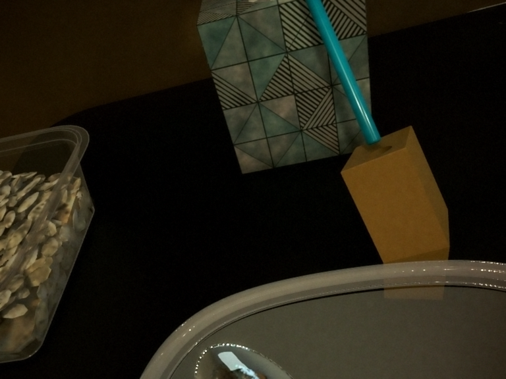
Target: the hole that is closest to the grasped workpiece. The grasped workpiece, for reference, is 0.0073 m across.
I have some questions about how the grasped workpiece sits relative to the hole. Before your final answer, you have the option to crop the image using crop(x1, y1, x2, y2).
crop(330, 90, 430, 190)
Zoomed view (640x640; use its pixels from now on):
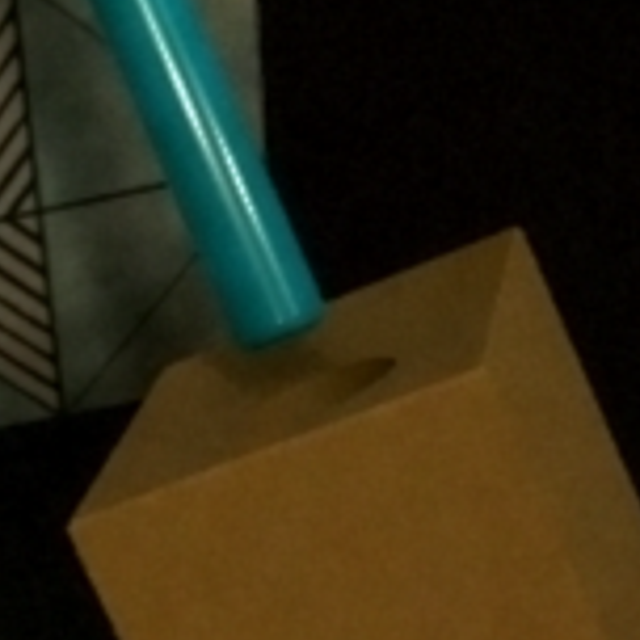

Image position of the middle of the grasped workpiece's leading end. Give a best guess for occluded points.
(286, 340)

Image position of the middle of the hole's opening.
(319, 393)

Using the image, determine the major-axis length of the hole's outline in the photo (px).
165 px

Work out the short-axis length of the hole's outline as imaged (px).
34 px

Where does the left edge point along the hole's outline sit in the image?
(243, 426)

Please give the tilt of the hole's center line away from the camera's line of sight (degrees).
78°

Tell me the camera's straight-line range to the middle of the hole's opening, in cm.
21.8 cm

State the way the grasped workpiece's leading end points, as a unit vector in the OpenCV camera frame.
[0.36, 0.93, -0.13]

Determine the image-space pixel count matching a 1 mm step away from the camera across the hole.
2.8

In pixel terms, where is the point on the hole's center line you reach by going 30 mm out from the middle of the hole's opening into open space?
(161, 43)

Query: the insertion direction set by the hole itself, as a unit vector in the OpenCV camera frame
[0.45, 0.88, 0.17]

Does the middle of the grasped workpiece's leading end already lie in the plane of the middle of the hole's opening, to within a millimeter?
No

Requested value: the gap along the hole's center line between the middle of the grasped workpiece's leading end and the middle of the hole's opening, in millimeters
4.2 mm

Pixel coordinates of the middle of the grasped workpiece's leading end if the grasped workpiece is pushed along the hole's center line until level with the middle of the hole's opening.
(308, 388)

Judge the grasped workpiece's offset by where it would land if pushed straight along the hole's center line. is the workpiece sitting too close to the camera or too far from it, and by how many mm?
too far from the camera, 3.4 mm

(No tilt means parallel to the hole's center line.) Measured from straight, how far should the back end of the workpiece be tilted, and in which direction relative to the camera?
18°, toward the camera

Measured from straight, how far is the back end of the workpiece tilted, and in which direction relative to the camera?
18°, away from the camera

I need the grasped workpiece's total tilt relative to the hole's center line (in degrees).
18°
